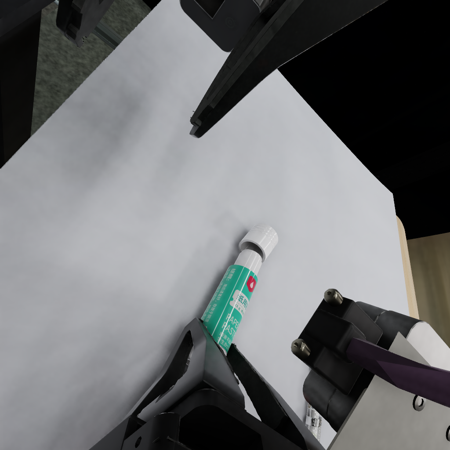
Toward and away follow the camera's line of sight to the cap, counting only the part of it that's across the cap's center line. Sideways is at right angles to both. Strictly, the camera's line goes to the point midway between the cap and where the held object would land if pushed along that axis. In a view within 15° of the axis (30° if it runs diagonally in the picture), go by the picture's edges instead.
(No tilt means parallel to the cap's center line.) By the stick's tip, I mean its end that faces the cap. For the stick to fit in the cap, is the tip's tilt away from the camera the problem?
No

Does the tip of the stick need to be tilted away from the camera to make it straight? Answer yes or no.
yes

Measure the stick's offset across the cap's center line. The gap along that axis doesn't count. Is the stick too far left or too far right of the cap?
right

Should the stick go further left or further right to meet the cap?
left

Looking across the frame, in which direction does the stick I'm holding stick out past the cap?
To the right.

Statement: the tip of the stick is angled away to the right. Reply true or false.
false

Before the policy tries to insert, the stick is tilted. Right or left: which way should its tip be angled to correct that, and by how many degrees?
Right, 9.9 degrees

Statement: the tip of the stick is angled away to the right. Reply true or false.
false
